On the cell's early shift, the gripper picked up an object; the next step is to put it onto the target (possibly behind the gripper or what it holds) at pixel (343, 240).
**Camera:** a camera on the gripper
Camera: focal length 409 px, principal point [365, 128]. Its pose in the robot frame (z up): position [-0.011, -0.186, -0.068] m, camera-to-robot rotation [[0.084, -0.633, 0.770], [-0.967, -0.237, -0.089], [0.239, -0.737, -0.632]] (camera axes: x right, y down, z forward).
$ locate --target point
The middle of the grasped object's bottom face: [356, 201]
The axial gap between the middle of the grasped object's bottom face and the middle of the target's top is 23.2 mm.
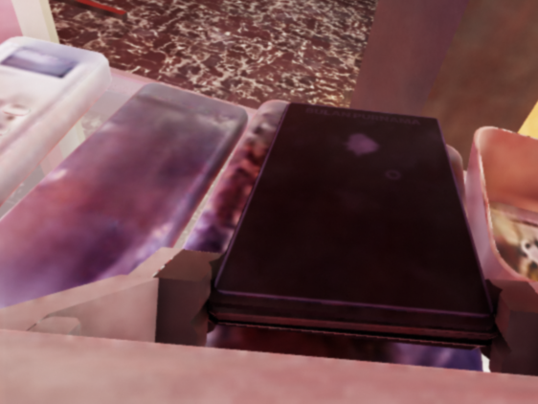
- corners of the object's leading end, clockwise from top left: [281, 120], [435, 136], [492, 351], [199, 327]
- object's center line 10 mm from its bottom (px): [359, 177]
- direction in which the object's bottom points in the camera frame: [-0.11, 0.86, 0.49]
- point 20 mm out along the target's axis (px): [355, 207]
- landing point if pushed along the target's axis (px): [342, 241]
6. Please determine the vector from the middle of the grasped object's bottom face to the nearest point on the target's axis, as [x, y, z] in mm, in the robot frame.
[0.5, -0.4, 0.0]
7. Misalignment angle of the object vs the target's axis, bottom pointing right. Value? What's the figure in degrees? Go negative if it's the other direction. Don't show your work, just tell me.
10
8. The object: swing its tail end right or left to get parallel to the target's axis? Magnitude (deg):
right, 10 deg
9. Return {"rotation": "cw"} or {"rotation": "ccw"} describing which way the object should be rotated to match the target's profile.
{"rotation": "cw"}
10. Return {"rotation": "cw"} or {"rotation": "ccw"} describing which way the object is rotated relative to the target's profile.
{"rotation": "ccw"}
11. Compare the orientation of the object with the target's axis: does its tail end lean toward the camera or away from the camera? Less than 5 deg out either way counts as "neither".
away
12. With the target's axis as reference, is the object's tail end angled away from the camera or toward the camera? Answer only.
away
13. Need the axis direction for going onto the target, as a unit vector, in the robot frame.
[0.00, 0.00, -1.00]
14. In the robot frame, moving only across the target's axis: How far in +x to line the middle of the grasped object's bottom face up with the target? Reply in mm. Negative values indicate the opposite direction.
0.5
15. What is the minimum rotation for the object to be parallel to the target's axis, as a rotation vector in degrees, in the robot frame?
[8, -10, 0]
